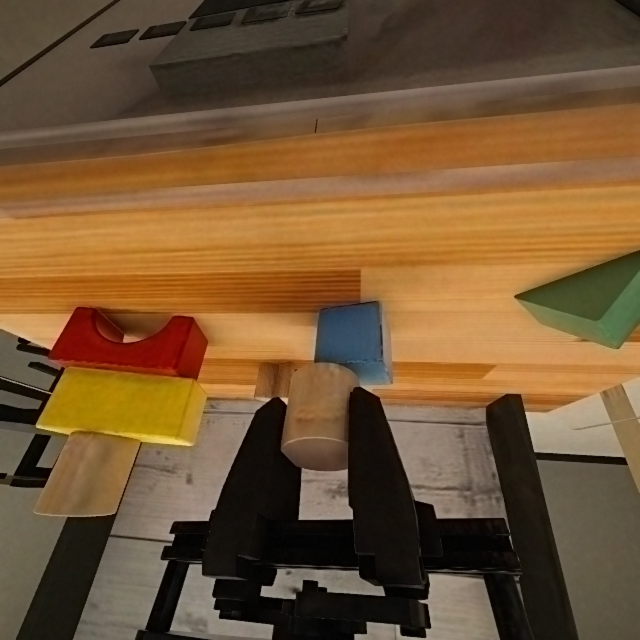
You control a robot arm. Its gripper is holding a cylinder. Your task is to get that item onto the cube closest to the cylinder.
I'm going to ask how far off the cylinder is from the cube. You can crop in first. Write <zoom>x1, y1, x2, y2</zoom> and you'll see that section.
<zoom>190, 240, 430, 480</zoom>
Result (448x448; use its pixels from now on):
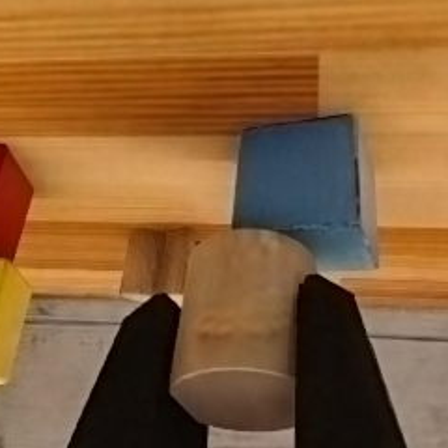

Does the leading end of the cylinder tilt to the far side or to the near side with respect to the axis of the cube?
Far side

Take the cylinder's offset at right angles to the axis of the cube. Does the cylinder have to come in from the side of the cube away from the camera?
No

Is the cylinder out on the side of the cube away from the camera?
No

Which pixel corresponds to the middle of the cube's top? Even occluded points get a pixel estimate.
[309, 253]

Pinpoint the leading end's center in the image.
[252, 266]

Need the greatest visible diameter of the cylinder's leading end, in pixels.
128

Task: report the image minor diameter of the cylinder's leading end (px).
74

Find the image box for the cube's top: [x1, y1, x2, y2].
[227, 224, 381, 275]

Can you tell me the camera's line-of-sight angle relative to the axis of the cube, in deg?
71

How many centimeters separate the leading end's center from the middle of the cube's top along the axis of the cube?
0.49 cm

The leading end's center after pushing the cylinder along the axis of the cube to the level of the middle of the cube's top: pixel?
[254, 246]

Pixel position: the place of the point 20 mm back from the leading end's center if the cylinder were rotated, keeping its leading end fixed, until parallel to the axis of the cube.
[247, 359]
